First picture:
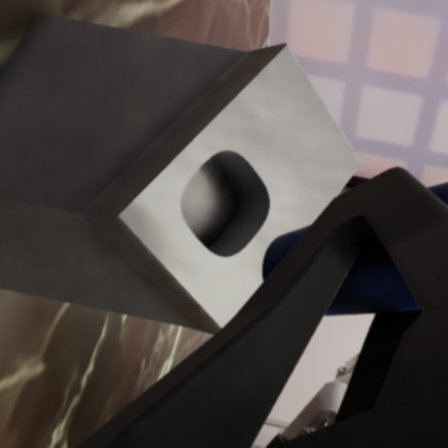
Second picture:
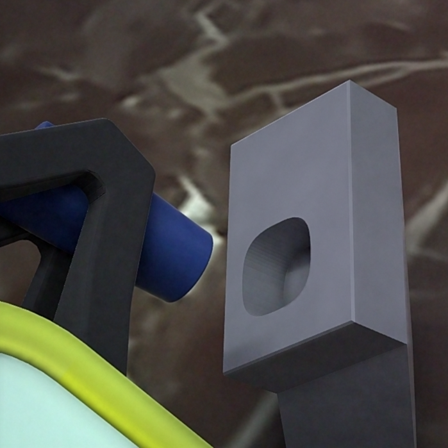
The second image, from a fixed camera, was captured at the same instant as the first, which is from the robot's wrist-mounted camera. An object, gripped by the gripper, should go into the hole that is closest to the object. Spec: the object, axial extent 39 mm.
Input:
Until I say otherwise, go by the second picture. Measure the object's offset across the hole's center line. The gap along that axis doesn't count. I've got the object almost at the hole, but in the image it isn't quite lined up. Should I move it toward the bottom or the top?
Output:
top
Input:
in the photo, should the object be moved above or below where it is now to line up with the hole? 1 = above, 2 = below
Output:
1
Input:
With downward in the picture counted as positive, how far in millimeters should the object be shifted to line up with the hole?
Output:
-7.3 mm
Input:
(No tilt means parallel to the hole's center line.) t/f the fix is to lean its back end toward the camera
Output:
true
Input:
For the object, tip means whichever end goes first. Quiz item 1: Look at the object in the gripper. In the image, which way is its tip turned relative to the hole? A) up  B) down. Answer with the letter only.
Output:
B
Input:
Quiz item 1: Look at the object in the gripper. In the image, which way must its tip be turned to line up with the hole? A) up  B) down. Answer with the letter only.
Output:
A
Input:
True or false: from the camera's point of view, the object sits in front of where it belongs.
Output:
True
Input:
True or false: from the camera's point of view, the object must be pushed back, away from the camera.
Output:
True
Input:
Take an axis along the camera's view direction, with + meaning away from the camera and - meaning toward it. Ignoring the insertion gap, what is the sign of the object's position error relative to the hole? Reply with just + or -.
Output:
-
